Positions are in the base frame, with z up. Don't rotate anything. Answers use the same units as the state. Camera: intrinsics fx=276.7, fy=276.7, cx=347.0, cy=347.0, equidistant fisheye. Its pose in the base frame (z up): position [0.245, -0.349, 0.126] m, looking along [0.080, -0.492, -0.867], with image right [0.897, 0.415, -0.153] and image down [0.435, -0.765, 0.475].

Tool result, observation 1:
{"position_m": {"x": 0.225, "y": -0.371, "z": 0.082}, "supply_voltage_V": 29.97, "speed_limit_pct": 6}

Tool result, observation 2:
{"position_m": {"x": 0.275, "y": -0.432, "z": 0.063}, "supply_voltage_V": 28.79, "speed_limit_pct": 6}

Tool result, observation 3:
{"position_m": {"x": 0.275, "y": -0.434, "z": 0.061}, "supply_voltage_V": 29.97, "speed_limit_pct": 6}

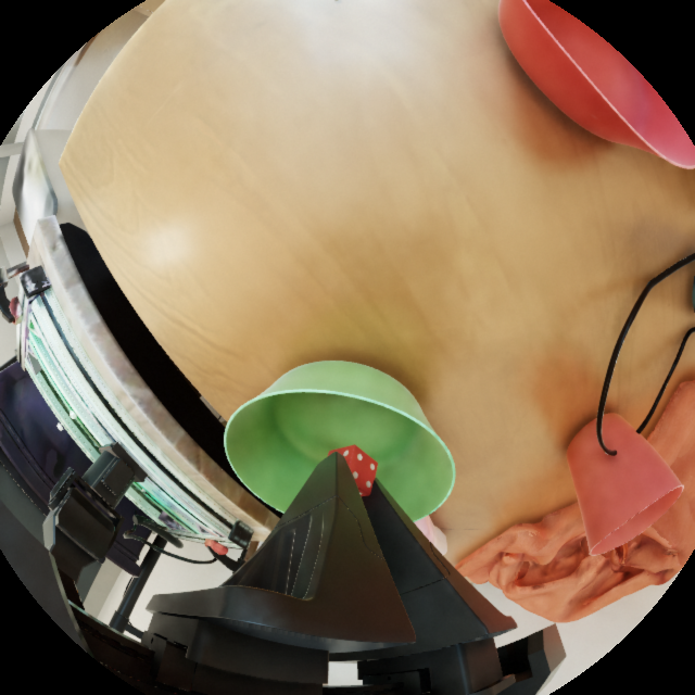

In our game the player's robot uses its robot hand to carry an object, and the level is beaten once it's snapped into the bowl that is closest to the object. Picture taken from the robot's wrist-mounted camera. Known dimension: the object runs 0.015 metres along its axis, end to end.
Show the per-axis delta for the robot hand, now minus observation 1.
{"x": 0.050, "y": -0.063, "z": -0.021}
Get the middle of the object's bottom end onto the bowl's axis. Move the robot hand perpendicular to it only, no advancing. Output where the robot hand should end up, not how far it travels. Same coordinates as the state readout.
{"x": 0.279, "y": -0.469, "z": 0.061}
